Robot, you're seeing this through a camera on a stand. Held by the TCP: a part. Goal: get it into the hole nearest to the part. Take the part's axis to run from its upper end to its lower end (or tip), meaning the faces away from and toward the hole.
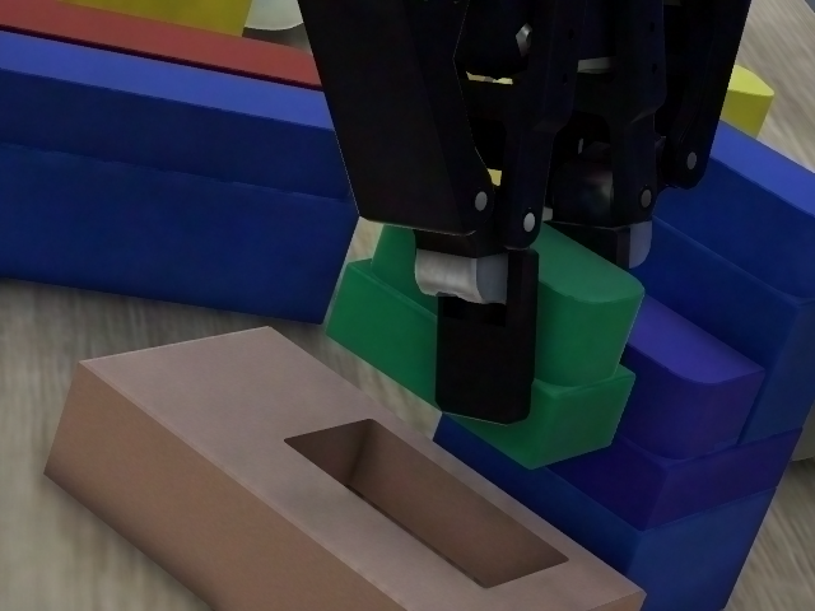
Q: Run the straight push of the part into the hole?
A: Yes. It's lined up and straight, so push it straight in.
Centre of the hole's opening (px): (425, 499)
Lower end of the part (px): (466, 389)
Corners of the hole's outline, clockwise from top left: (280, 439), (371, 417), (571, 560), (484, 589)
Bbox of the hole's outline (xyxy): [280, 417, 571, 589]
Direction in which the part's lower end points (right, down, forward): [-0.29, 0.87, 0.39]
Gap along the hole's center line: 3.0 cm
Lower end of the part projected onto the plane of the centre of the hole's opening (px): (424, 499)
